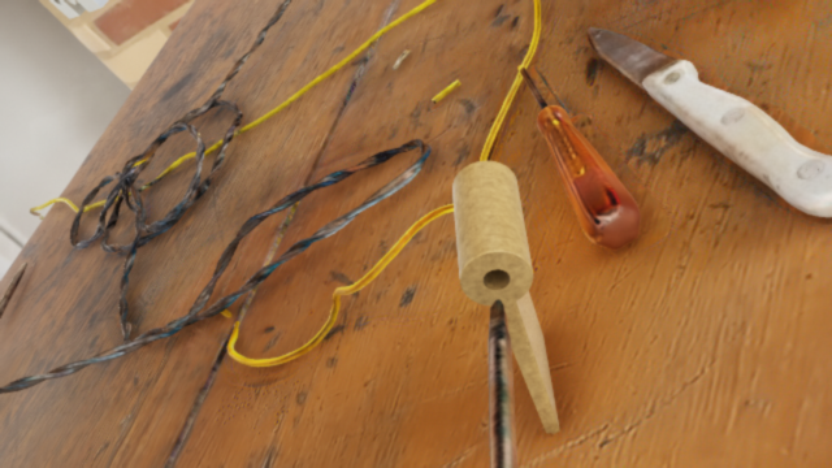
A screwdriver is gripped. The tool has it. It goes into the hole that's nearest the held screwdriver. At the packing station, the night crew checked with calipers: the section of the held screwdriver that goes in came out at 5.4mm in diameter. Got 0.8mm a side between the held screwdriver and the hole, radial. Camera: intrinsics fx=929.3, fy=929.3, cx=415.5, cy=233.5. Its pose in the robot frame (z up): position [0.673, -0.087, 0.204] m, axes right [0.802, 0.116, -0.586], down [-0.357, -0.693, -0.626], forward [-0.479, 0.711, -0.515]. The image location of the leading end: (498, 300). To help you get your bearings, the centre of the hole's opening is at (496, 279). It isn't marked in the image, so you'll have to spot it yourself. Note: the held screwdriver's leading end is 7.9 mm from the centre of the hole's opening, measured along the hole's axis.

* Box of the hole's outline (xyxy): [483, 269, 510, 289]
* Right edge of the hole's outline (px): (510, 278)
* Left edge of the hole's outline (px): (483, 281)
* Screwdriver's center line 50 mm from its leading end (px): (503, 436)
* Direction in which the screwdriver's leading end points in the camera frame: [0.06, -0.49, 0.87]
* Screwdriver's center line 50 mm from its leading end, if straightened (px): (519, 464)
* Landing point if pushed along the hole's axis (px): (495, 279)
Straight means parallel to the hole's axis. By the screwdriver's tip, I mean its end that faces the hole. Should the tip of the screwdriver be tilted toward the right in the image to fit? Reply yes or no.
no
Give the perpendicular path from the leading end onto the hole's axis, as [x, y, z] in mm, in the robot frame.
[0.2, 0.0, -0.2]
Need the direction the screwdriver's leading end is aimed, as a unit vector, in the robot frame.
[-0.20, 0.96, -0.18]
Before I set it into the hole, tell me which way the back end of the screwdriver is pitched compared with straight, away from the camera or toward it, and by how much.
Toward the camera by 10°
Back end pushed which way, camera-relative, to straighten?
Away from the camera.
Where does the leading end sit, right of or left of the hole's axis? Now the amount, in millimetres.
Left, 0.3 mm
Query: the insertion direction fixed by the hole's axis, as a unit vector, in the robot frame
[-0.16, 0.99, 0.00]
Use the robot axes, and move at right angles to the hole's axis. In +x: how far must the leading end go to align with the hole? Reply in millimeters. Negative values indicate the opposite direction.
0.2
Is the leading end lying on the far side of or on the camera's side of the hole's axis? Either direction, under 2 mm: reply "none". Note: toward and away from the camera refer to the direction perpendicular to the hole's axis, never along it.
none
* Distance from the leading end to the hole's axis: 0.3 mm
